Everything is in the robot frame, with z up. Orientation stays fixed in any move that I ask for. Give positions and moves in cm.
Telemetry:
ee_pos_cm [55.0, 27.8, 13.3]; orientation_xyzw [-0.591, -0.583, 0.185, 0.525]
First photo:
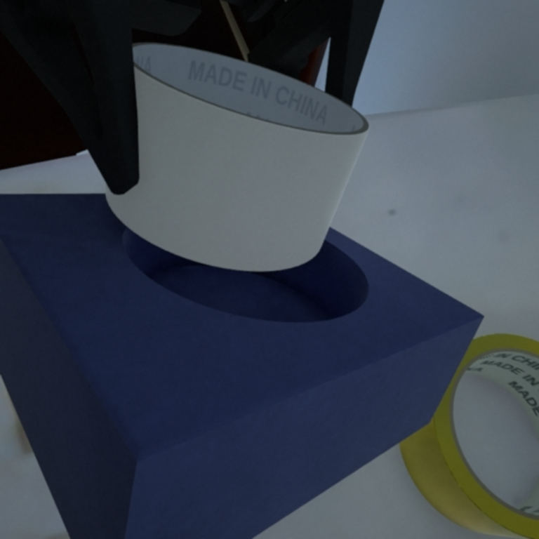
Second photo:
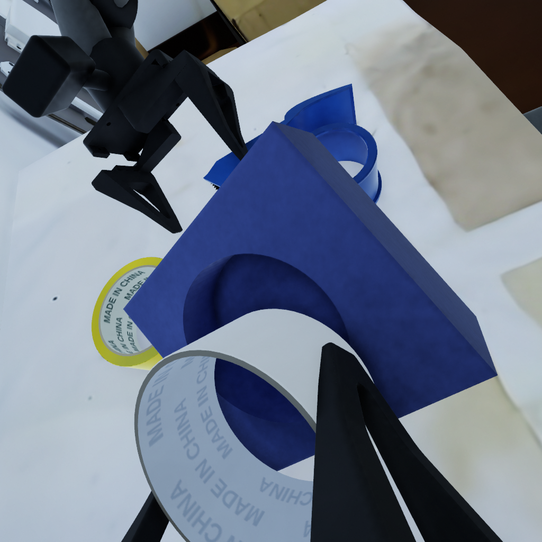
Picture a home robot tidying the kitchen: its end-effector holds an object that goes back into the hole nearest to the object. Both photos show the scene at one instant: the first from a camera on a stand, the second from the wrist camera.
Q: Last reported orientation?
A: [-0.591, -0.583, 0.185, 0.525]
